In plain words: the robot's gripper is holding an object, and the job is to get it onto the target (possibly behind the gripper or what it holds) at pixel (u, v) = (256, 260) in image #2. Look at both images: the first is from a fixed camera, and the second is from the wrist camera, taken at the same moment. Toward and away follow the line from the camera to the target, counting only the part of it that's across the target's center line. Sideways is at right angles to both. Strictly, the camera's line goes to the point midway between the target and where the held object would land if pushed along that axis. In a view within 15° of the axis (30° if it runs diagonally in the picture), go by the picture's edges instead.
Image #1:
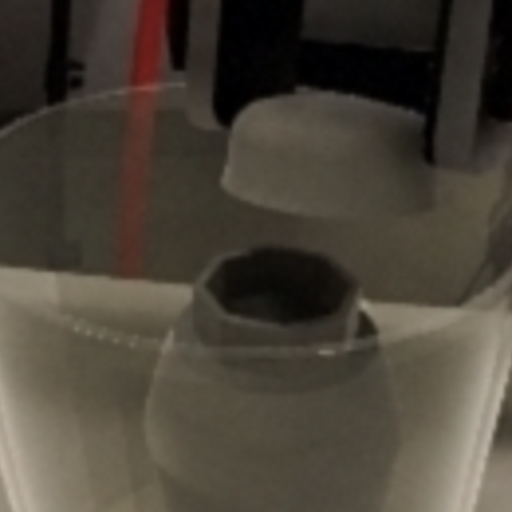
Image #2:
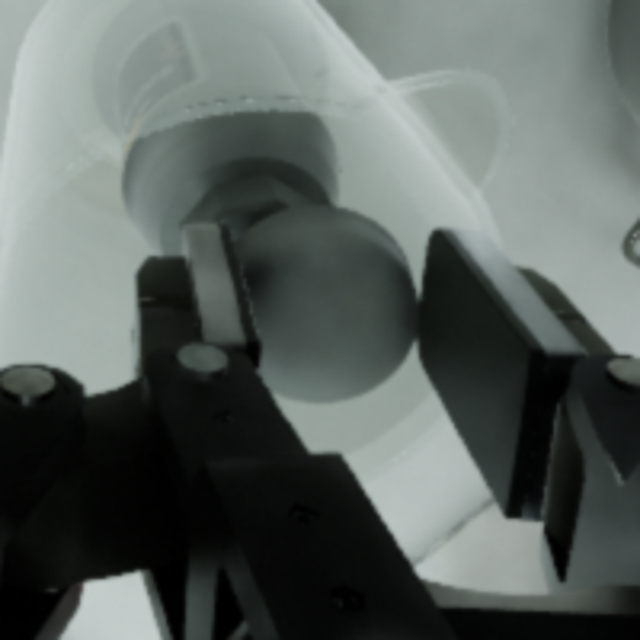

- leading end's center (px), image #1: (331, 187)
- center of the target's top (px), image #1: (277, 285)
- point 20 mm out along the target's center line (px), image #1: (285, 152)
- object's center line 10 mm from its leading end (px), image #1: (338, 114)
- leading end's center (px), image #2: (312, 295)
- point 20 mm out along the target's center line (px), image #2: (284, 341)
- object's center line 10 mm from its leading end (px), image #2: (326, 329)
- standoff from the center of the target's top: 1.5 cm
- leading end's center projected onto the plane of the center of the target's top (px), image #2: (290, 238)
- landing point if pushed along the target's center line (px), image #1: (324, 282)
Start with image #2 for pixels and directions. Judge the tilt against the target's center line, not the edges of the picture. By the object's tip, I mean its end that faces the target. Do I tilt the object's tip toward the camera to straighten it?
Yes.
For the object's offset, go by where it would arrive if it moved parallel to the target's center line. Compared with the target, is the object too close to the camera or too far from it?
Too close
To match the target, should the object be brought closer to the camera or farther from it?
Farther
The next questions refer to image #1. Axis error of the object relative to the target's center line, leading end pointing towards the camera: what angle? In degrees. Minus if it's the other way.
11
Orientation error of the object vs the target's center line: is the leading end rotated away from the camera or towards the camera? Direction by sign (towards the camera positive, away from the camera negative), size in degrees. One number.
11
